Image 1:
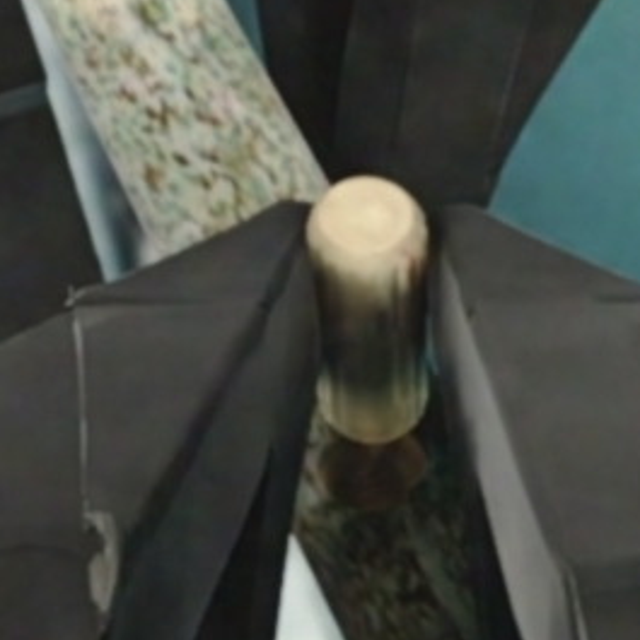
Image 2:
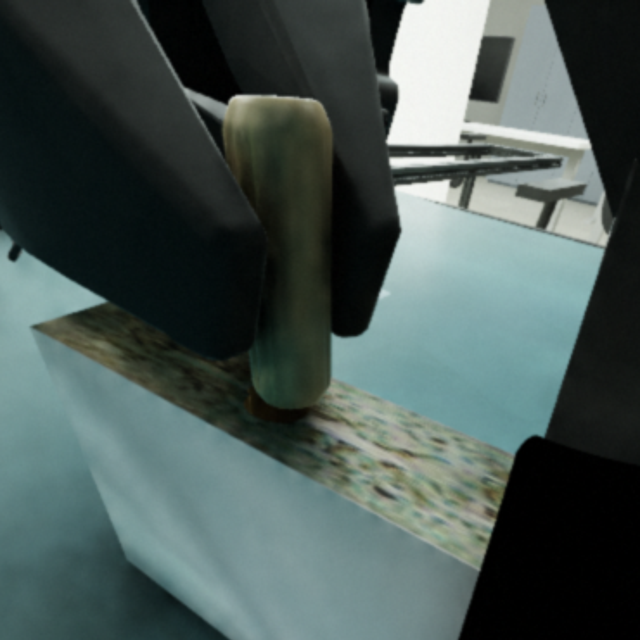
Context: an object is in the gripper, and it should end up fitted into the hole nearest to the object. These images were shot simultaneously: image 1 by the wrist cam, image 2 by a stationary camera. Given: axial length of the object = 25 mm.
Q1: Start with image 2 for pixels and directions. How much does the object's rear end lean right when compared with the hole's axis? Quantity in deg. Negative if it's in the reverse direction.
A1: -3

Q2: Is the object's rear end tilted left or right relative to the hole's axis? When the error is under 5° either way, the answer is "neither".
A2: neither

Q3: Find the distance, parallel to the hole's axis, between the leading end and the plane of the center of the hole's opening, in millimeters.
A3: 2.7 mm

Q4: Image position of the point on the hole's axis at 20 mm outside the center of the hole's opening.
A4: (277, 207)

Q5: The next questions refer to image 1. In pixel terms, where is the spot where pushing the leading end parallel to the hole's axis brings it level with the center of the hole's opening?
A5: (374, 431)

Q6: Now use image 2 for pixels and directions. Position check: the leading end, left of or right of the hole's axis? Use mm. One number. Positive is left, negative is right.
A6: -1.5

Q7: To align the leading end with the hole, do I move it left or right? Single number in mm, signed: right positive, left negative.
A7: -1.5

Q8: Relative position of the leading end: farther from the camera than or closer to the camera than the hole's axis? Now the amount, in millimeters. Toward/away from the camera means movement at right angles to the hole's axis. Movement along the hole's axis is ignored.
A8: closer, 2.7 mm

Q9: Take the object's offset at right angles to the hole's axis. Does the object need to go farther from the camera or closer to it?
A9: Farther from the camera, by 2.7 mm.

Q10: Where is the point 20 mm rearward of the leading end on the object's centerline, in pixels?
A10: (281, 174)

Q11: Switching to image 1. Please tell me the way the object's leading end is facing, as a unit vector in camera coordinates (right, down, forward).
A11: [0.03, 0.61, 0.79]

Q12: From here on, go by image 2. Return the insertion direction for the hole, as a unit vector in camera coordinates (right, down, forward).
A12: [-0.10, 0.78, 0.62]

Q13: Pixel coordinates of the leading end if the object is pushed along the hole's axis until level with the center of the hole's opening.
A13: (293, 415)

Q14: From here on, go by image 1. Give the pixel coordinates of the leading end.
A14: (372, 409)

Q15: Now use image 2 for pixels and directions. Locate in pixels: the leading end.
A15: (293, 395)

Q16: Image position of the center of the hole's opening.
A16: (279, 400)

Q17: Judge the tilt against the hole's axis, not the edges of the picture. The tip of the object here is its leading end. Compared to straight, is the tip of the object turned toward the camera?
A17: Yes

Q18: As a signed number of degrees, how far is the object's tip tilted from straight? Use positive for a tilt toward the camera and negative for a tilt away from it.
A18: +5°

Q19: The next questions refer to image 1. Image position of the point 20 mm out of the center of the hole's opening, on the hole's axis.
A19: (364, 290)

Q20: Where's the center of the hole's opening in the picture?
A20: (374, 464)

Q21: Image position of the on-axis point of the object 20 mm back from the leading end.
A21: (367, 252)

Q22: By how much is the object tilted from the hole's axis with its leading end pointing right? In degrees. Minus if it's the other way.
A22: -1
